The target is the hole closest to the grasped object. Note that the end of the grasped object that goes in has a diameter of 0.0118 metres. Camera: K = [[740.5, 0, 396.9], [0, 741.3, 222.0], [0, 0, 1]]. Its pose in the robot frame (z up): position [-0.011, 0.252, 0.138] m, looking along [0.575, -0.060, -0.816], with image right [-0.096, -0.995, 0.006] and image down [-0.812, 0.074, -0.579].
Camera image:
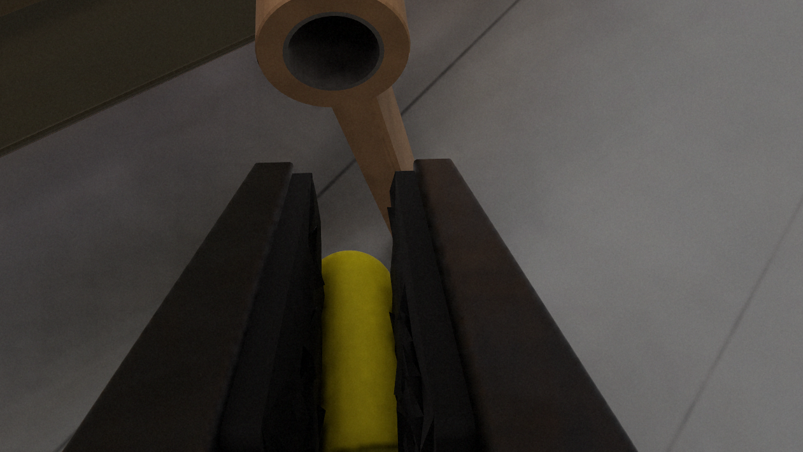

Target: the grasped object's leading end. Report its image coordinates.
(345, 257)
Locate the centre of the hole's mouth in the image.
(333, 53)
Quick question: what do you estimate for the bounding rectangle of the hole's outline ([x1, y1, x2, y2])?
[287, 16, 379, 87]
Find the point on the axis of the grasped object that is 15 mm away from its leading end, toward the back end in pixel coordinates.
(357, 378)
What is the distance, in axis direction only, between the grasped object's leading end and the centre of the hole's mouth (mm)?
31
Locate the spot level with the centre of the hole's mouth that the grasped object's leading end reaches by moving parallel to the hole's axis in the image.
(333, 73)
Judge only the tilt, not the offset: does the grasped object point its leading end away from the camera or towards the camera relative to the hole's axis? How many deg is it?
3 degrees towards
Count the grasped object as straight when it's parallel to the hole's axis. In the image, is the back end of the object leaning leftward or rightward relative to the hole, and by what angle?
Rightward, 2°
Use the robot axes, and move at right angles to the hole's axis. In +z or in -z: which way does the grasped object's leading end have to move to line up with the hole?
+z
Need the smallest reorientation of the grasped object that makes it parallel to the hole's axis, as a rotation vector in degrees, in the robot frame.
[0, 3, -2]
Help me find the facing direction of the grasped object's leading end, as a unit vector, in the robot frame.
[1.00, 0.03, 0.05]
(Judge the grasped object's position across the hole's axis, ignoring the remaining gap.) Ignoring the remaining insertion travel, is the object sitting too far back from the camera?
Yes.
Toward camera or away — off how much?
4 mm away from the camera.
